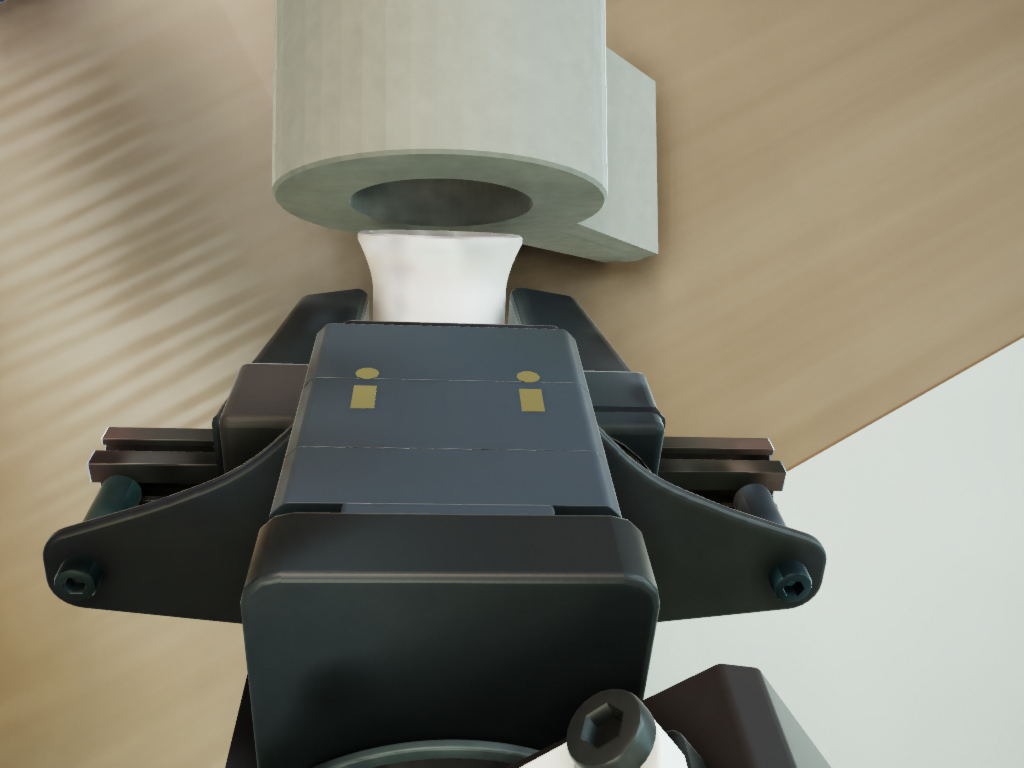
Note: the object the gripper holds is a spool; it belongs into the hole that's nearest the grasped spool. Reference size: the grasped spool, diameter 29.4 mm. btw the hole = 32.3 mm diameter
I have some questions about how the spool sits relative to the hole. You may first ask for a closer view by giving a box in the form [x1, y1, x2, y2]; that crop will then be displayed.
[280, 70, 590, 380]
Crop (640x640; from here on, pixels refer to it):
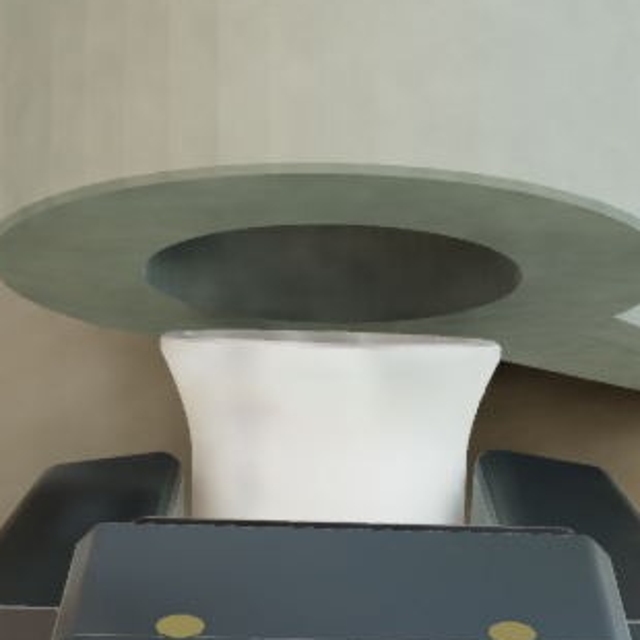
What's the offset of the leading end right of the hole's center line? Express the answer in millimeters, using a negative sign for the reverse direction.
-0.2
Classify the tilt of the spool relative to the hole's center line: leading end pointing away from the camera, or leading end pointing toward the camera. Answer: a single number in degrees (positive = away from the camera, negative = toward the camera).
-15
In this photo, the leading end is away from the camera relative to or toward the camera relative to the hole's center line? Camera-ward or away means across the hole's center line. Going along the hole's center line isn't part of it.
away
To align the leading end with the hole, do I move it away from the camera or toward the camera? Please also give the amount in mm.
toward, 2.5 mm
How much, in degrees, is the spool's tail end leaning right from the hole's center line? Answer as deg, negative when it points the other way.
-1
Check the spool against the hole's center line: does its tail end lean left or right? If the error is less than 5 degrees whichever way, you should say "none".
none
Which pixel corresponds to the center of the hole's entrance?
(334, 278)
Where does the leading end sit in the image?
(331, 337)
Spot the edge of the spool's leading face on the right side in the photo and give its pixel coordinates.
(500, 342)
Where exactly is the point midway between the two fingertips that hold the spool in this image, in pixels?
(328, 594)
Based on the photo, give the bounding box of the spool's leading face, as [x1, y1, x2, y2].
[160, 329, 499, 345]
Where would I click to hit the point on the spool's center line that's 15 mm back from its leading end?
(328, 508)
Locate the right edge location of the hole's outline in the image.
(521, 280)
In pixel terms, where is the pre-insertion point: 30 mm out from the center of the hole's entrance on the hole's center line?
(333, 626)
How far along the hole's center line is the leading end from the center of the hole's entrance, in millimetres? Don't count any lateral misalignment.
4.5 mm
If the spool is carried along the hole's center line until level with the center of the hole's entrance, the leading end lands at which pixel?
(331, 285)
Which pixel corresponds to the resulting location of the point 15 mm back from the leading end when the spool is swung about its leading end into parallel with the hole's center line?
(331, 508)
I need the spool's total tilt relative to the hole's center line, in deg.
15 degrees
